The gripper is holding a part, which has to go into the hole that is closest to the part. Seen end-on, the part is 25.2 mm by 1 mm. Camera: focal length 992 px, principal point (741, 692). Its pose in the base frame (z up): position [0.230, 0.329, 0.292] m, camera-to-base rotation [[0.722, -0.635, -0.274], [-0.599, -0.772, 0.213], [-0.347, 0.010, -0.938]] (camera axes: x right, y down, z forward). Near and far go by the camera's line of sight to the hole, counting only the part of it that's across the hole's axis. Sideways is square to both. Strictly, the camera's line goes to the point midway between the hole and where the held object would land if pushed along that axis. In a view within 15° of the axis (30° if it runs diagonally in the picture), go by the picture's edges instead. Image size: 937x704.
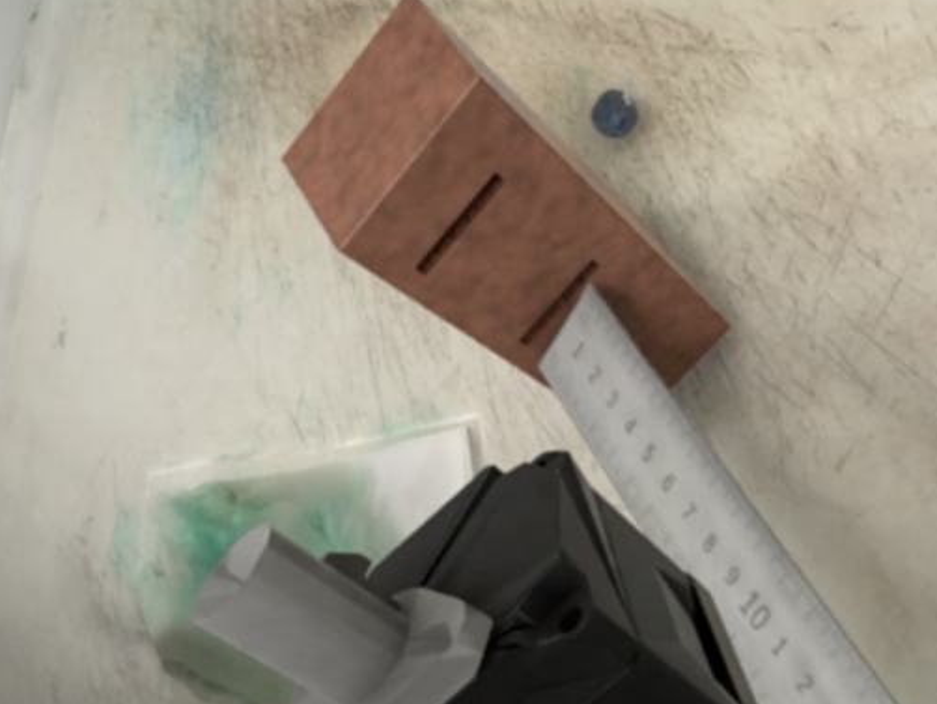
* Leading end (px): (564, 326)
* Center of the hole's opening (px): (559, 303)
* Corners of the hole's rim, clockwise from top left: (592, 258), (600, 265), (527, 346), (518, 340)
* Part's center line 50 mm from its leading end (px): (650, 452)
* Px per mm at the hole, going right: 4.0
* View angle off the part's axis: 40°
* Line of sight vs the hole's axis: 44°
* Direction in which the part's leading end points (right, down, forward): [-0.47, -0.75, 0.47]
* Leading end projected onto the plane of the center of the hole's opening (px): (552, 309)
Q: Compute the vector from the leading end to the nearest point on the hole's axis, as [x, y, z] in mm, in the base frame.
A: [2.3, -0.1, -0.3]
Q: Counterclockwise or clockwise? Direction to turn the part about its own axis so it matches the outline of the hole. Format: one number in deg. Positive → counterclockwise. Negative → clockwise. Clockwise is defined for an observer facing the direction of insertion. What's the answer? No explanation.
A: -12
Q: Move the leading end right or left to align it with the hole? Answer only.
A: Right
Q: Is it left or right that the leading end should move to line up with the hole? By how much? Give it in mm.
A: Right, 2.3 mm
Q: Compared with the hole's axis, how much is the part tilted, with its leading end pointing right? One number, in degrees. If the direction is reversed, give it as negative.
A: 1
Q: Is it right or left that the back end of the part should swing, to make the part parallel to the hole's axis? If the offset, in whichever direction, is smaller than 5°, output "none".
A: none
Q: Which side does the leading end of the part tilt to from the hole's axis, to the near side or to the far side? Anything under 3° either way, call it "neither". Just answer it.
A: Far side
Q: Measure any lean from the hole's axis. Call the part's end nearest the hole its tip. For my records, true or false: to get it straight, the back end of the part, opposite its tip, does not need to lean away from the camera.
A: False
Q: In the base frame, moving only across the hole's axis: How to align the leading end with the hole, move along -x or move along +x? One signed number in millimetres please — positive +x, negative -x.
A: 2.3
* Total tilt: 5°
